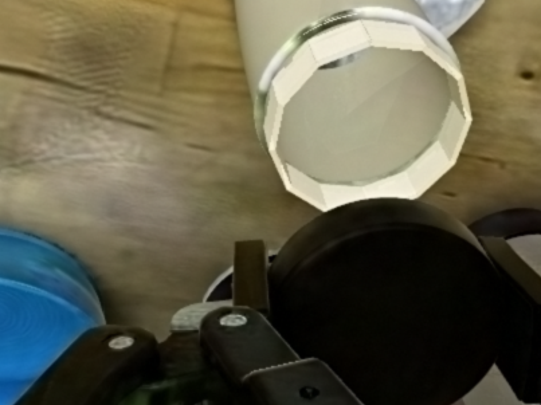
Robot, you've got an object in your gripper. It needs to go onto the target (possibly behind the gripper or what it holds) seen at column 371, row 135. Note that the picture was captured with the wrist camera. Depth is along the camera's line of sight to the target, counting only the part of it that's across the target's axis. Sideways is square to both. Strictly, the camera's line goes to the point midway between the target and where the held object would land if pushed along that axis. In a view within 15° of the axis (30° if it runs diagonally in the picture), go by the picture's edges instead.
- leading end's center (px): [376, 299]
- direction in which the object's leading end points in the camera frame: [-0.07, -0.44, 0.90]
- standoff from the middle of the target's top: 20.6 mm
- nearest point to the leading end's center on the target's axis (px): [396, 192]
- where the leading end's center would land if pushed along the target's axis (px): [356, 239]
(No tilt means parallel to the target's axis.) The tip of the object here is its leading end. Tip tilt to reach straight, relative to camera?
14° toward the camera.
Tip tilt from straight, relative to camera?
14° away from the camera.
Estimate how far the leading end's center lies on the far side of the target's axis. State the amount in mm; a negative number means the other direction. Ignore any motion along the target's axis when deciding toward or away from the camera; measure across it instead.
27.4
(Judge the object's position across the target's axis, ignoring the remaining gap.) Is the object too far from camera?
Yes
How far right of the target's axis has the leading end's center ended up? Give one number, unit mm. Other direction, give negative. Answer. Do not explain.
-11.7
